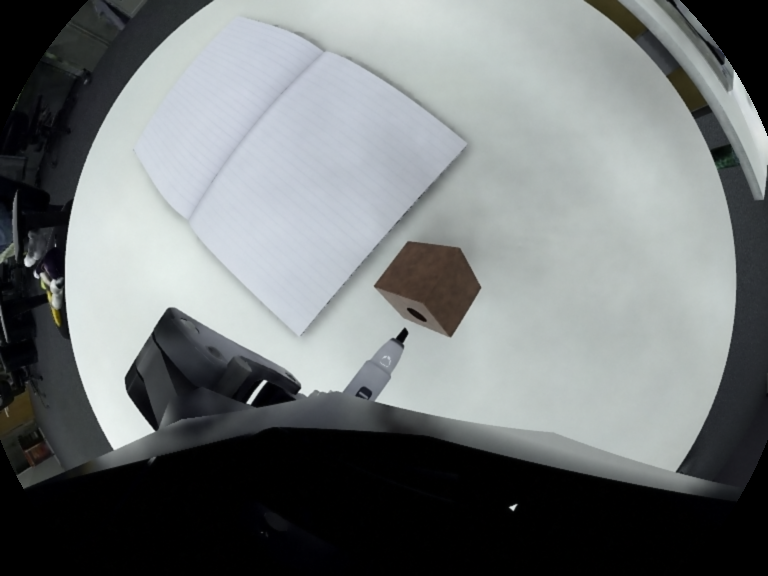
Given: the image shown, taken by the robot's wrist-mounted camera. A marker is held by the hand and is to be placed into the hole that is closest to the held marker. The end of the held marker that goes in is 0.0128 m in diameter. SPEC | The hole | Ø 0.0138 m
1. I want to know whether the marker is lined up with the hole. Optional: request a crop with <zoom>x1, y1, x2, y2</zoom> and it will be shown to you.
<zoom>310, 270, 440, 400</zoom>
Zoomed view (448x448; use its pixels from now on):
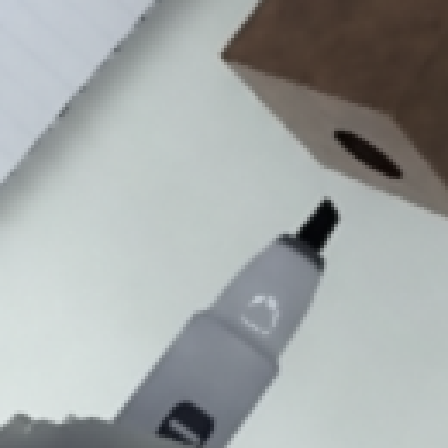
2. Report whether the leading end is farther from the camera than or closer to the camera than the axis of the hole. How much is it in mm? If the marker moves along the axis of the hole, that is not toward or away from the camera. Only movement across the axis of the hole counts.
Can't tell exactly from this view: probably between 8 mm closer and 2 mm farther. A closer look or another angle would help.
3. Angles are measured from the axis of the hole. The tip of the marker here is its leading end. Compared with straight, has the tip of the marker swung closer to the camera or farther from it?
farther
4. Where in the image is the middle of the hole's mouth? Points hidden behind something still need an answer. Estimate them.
(368, 154)
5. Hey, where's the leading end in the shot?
(334, 206)
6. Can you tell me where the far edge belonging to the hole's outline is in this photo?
(362, 162)
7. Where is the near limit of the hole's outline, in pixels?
(374, 145)
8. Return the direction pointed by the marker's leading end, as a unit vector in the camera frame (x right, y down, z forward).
[0.58, -0.74, 0.34]
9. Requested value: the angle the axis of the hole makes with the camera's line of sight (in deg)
76
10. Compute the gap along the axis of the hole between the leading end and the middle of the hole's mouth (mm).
11
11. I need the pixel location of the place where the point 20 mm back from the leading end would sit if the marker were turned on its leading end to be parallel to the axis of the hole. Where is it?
(263, 307)
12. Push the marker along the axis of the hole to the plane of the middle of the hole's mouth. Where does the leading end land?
(371, 151)
